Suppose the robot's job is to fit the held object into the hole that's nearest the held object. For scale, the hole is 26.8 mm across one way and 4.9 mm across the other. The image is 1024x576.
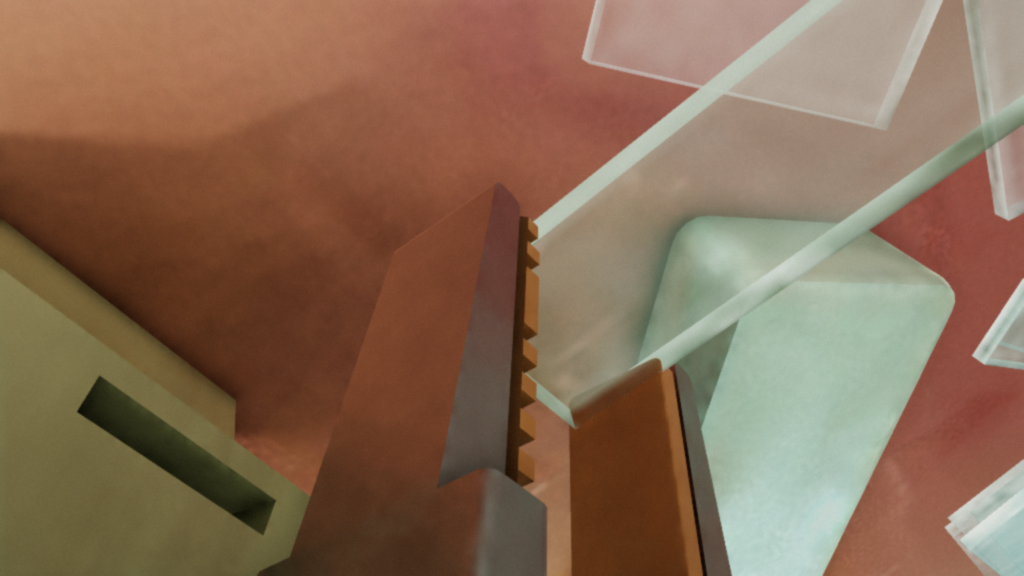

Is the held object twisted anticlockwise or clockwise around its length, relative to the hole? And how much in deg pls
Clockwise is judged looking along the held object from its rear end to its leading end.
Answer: Anticlockwise, 1 degree

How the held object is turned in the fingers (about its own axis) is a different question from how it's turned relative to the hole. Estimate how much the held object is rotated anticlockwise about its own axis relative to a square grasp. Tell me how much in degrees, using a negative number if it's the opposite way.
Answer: 1

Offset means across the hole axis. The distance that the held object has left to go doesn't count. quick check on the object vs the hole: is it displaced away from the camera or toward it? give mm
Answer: away from the camera, 21.8 mm

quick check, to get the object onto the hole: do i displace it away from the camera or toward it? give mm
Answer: toward the camera, 21.8 mm

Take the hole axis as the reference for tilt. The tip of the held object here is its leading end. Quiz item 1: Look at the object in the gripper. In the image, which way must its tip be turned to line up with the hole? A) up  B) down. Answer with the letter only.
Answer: A

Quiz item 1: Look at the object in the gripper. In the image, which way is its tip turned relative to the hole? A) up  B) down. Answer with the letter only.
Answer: B

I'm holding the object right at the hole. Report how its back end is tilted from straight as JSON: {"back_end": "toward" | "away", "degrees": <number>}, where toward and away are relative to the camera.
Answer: {"back_end": "away", "degrees": 7}

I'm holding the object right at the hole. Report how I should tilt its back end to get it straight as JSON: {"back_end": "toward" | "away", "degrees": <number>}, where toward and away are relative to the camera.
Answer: {"back_end": "toward", "degrees": 7}

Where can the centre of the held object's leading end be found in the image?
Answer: (510, 368)

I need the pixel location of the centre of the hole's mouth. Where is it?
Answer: (186, 460)

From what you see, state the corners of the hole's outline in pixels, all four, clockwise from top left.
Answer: (99, 375), (275, 500), (263, 535), (76, 411)

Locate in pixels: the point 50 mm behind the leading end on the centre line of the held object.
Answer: (877, 95)

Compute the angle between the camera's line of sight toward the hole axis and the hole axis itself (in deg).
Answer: 39 degrees

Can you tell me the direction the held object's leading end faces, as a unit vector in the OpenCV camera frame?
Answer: [-0.76, 0.59, 0.28]

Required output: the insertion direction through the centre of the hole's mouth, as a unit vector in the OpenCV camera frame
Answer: [-0.84, 0.33, 0.43]

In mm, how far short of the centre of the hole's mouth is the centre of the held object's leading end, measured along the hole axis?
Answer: 31.7 mm

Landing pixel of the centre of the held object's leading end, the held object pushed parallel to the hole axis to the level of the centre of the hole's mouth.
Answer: (319, 434)
